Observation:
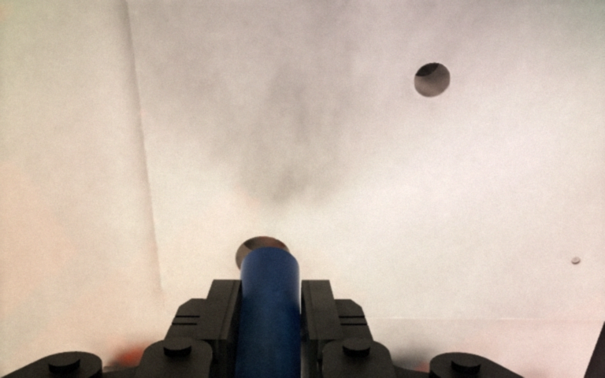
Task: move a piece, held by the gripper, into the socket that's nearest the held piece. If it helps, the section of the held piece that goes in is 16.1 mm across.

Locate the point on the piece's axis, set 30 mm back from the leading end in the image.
[266, 355]

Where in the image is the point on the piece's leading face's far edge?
[269, 289]

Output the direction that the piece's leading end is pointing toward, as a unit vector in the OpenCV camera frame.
[-0.01, -0.58, 0.82]

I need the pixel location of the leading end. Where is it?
[270, 267]

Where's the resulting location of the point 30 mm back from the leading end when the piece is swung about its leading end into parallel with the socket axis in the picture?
[266, 350]

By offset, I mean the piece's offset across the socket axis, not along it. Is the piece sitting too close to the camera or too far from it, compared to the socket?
Too close

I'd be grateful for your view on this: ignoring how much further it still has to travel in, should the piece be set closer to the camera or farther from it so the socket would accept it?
farther

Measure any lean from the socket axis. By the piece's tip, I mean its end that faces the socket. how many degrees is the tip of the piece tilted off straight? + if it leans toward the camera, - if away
+3°

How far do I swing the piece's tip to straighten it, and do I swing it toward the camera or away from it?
3°, away from the camera

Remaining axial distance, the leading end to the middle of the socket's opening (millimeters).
17.2 mm

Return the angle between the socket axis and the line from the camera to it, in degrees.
38°

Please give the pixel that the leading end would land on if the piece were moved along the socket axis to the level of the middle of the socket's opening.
[272, 230]

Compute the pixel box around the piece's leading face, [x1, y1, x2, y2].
[241, 245, 299, 288]

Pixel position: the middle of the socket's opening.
[263, 259]

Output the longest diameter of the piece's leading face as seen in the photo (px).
59 px

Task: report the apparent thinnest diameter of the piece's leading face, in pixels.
43 px
